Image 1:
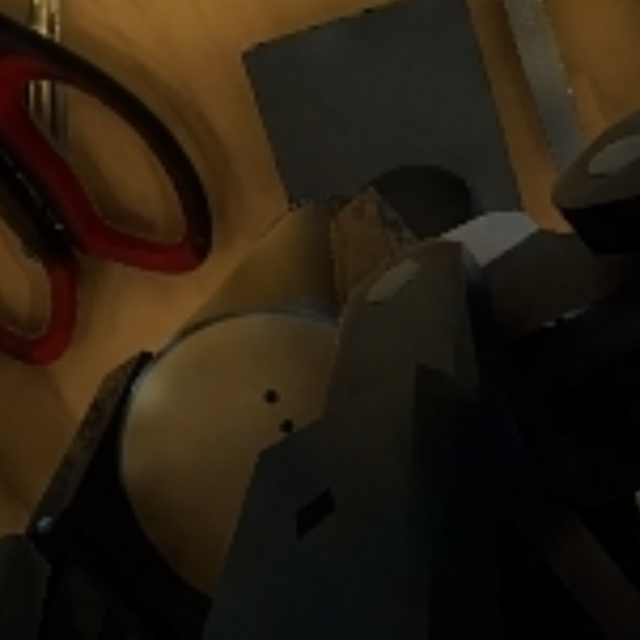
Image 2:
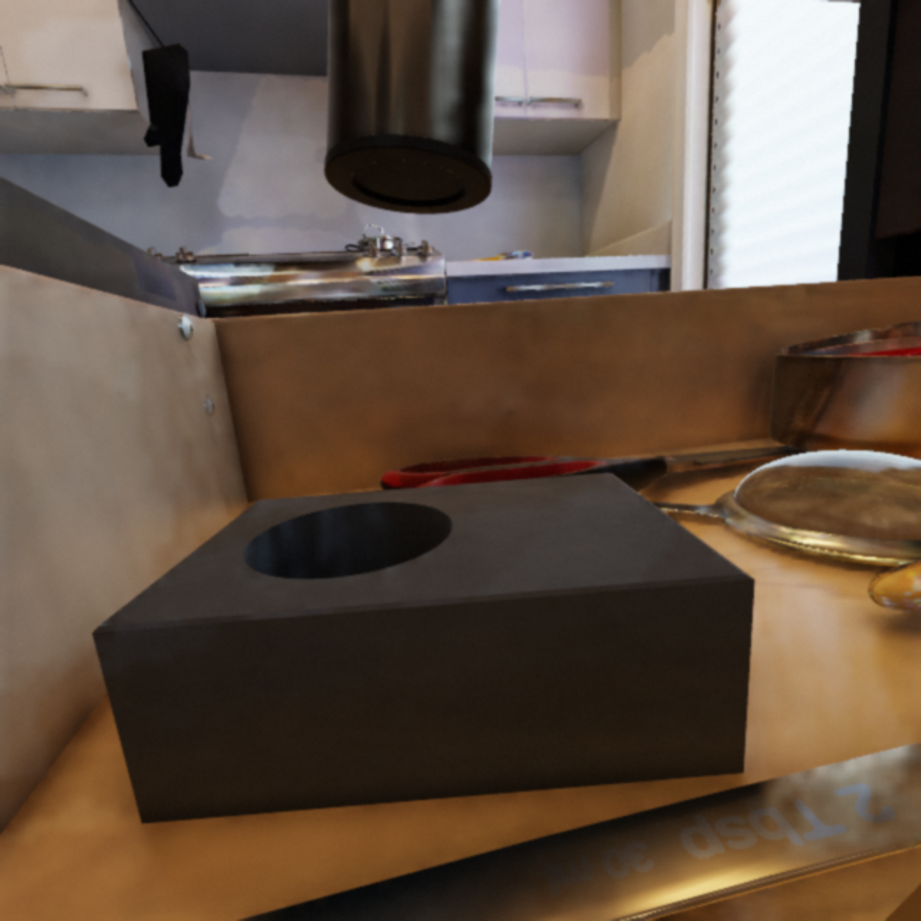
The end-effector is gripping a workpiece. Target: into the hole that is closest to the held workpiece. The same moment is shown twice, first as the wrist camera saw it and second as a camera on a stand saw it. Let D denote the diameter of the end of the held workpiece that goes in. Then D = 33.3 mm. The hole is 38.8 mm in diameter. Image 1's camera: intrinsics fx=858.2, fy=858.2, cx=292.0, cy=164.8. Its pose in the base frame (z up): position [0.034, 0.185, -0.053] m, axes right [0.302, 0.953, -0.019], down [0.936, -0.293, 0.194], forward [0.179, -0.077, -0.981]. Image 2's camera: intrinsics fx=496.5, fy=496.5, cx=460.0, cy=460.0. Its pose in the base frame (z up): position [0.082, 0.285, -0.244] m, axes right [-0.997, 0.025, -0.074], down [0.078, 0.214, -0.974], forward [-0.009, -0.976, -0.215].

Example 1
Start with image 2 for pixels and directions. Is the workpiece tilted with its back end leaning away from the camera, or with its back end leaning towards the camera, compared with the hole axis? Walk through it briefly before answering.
If it were straight, the workpiece would be seen about 107° from end-on
It's seen about 110° from end-on
Its back end leans 110 - 107 = 3° away from the camera, so its leading end points towards the camera
So: away
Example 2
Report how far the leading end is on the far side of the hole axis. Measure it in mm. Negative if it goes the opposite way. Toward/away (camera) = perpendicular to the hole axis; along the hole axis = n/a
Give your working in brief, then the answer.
Image 2: leading end at (409, 186), hole at (351, 533)
Image 1: leading end at (337, 281), hole at (416, 235)
Let g be the gap along the axis, d the offset away from image 2's camera, and s the offset to the right in image 2
s ≈ 18.3 mm
In image 2 it looks 67.1 mm out along the axis: 0.94 g + 0.33 d - 0.03 s = 67.1
In image 1 it looks -17.4 mm across the axis (right is positive): -1.0 d = -17.4
Solving: g = 65.9 mm, d = 17.4 mm
So: +17.4
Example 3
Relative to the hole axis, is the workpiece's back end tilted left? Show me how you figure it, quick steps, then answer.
Leading end at (409, 186)
30 mm back along its center line: (414, 19)
If it were straight, that would be at (394, 12)
The difference has a component of 20.8 px right
At about 5.24 px/mm, that's 20.8 / 5.24 = 4.0 mm
Its back end leans asin(4.0 / 30) = 8° that way, so its leading end points left
So: no
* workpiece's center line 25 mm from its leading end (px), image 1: (327, 316)
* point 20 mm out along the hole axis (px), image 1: (426, 257)
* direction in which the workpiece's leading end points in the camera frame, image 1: [0.12, -0.09, 0.99]
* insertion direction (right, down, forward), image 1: [0.02, -0.19, 0.98]
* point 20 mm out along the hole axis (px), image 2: (338, 430)
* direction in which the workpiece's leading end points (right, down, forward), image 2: [-0.05, 0.99, 0.15]
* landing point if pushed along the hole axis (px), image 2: (436, 497)
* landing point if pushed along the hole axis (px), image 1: (329, 201)
